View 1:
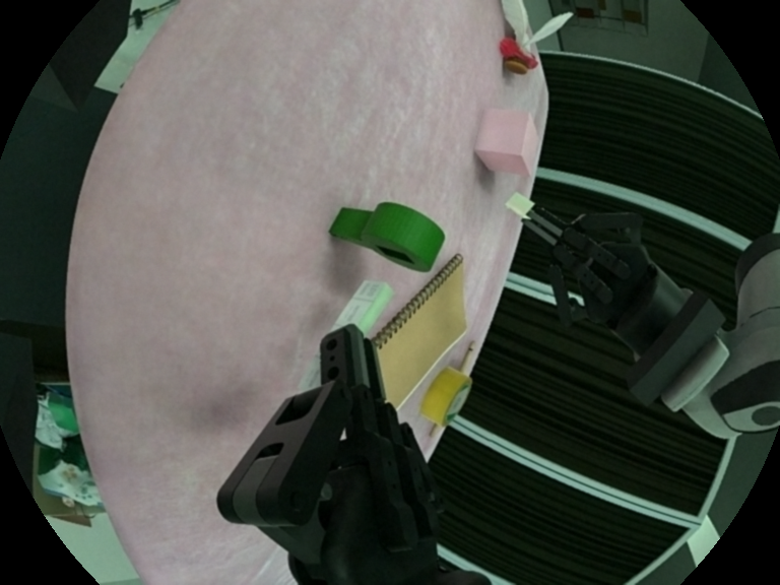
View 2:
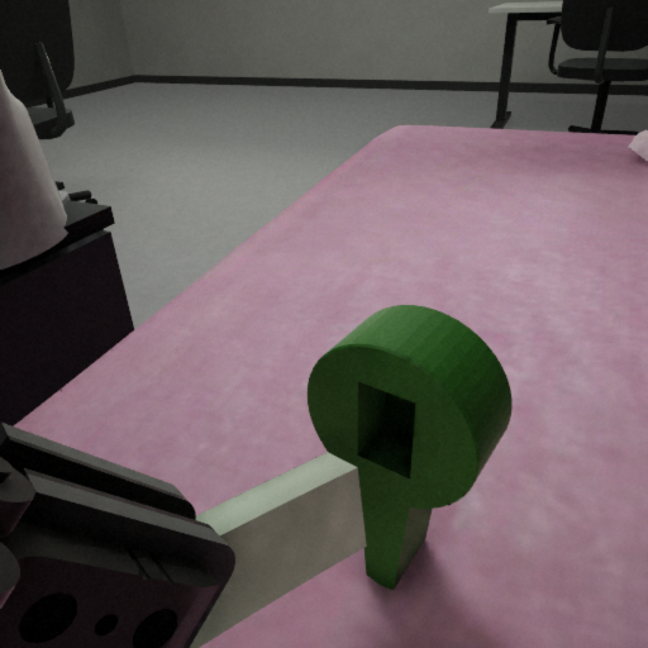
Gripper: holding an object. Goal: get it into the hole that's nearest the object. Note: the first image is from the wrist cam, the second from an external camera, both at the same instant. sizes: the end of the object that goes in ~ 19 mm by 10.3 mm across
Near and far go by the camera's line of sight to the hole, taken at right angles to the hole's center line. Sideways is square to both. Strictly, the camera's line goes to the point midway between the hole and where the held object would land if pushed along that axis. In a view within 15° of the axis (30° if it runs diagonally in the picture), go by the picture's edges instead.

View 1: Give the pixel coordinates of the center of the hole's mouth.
(394, 254)
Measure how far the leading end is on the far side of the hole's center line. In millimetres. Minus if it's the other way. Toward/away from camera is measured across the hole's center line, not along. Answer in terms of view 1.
3
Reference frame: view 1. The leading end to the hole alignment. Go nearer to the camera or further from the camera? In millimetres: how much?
Nearer, 3 mm
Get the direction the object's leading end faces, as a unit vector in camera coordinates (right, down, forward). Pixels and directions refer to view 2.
[0.78, -0.26, 0.57]
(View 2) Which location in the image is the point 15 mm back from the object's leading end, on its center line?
(290, 531)
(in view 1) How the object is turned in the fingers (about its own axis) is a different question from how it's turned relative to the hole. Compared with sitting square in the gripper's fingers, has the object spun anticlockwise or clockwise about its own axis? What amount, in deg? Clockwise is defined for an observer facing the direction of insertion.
Anticlockwise, 6.3°
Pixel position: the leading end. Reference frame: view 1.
(379, 286)
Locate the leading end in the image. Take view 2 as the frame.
(347, 498)
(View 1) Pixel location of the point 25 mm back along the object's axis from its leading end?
(357, 320)
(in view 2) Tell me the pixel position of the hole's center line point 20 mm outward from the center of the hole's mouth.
(339, 483)
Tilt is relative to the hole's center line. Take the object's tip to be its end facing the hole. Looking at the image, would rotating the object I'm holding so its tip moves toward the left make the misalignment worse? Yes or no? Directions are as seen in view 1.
No
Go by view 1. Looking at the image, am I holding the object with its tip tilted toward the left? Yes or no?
No
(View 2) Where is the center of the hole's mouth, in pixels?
(384, 431)
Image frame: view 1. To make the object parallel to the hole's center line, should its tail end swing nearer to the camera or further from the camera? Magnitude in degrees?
Further, 16.8°
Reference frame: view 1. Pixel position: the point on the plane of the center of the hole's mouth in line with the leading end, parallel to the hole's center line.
(394, 255)
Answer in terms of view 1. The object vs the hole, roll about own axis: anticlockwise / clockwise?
Anticlockwise
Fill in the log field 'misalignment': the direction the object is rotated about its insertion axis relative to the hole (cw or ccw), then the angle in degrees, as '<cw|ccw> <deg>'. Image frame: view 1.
ccw 14.2
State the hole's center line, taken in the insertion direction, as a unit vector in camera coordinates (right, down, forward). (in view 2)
[0.57, -0.44, 0.70]
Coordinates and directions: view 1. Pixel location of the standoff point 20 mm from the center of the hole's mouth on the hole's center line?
(380, 283)
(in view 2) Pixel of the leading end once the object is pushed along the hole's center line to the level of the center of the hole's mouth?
(394, 441)
